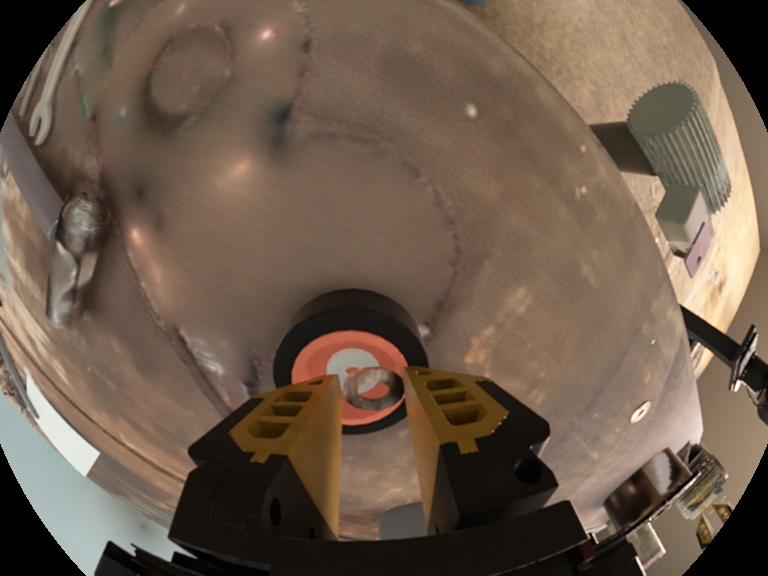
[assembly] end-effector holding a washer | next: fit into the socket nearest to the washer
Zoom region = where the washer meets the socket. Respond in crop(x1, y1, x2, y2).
crop(250, 250, 500, 500)
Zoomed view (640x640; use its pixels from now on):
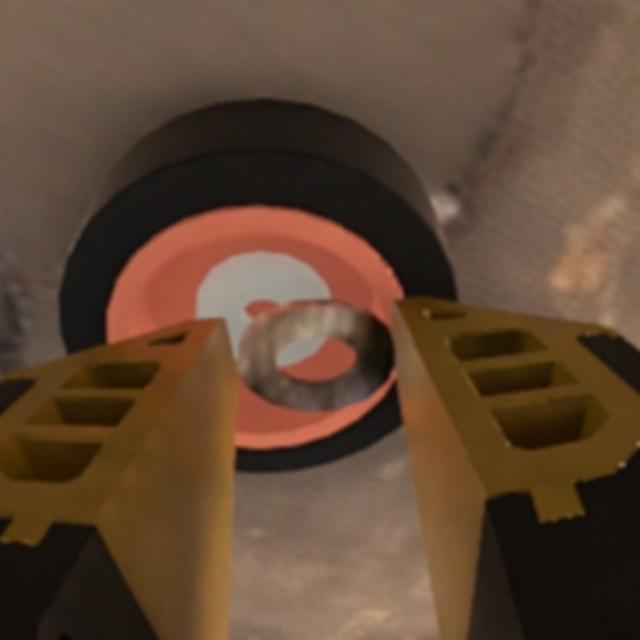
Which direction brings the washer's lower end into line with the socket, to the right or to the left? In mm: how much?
left, 9.6 mm
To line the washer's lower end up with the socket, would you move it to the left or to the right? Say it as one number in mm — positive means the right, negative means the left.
-9.6
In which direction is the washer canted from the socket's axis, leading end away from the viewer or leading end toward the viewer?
toward
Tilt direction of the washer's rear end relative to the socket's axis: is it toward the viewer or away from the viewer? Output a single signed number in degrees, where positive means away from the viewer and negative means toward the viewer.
5
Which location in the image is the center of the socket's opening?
(257, 345)
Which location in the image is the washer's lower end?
(316, 354)
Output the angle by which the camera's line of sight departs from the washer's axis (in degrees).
47°
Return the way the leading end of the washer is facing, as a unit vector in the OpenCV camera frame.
[-0.05, -0.46, 0.89]
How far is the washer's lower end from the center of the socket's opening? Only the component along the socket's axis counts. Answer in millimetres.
1.4 mm
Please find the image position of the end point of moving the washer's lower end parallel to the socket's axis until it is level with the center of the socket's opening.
(316, 349)
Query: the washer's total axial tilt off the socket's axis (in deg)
5°
